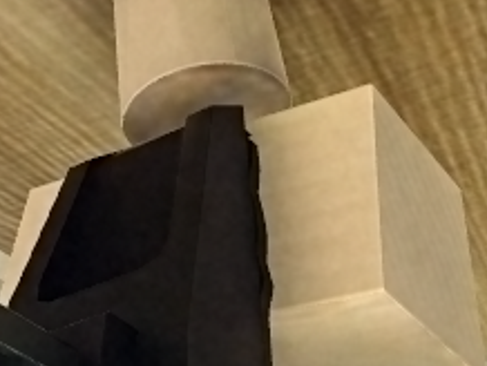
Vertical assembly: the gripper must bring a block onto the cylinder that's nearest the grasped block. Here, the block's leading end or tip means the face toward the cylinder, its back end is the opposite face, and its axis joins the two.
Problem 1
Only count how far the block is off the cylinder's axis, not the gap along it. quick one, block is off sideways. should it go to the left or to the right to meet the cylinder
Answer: to the left
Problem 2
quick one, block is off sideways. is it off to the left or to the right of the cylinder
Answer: to the right
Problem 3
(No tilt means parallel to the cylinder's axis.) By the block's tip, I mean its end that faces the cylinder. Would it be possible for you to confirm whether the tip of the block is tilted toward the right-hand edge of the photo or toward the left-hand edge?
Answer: It is tilted toward the right-hand edge.
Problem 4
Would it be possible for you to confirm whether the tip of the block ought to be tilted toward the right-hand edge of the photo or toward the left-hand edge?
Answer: It ought to be tilted toward the left-hand edge.
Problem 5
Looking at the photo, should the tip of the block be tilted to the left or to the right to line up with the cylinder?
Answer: To the left.
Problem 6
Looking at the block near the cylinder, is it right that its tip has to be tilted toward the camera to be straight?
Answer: Yes
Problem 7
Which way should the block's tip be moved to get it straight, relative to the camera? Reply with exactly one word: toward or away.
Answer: toward
